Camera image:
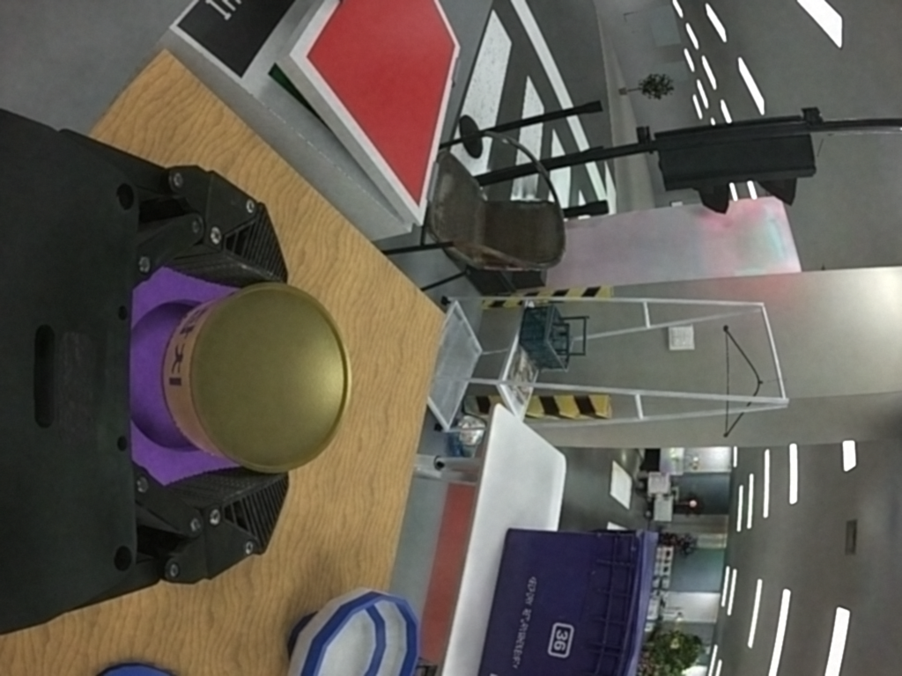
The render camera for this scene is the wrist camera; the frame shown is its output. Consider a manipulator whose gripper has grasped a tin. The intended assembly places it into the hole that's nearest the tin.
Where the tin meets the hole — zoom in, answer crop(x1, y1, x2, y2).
crop(20, 230, 340, 550)
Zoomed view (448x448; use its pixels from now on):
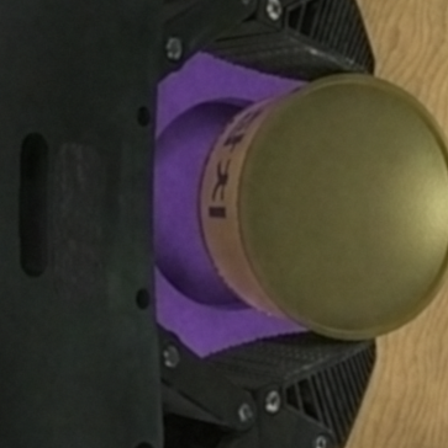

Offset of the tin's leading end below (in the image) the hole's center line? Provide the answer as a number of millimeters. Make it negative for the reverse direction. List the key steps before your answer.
Leading end at (301,206), hole at (235,204)
Gap along the axis ≈ 34.1 mm
Pushed straight in, it lands at (255,205)
Its miss has a component of 0.2 px toward the bottom of the picture
Scale that way ≈ 2.74 px/mm
Offset = 0.2 / 2.74 = 0.1 mm
Answer: 0.1

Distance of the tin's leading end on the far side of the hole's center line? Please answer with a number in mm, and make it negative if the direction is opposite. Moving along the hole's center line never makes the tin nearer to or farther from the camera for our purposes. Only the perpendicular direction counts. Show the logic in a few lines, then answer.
Leading end at (301,206), hole at (235,204)
Gap along the axis ≈ 34.1 mm
Pushed straight in, it lands at (255,205)
Its miss has a component of 20.0 px to the far side
Scale that way ≈ 2.34 px/mm
Offset = 20.0 / 2.34 = 8.5 mm
Answer: 8.5

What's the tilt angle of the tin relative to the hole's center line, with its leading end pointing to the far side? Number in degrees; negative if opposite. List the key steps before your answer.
Leading end at (301,206)
30 mm back along its center line: (346,206)
If it were straight, that would be at (354,207)
The difference has a component of 7.6 px to the near side
At about 2.72 px/mm, that's 7.6 / 2.72 = 2.8 mm
Its tail end leans asin(2.8 / 30) = 5° that way, so its leading end points to the far side
Answer: 5

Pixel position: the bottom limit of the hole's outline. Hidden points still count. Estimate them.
(237,310)

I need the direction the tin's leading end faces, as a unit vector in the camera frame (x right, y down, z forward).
[-0.81, 0.07, 0.59]

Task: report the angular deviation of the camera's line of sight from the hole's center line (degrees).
25°

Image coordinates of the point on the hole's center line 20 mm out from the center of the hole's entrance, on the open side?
(260,205)

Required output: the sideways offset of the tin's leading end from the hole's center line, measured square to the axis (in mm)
8.6 mm
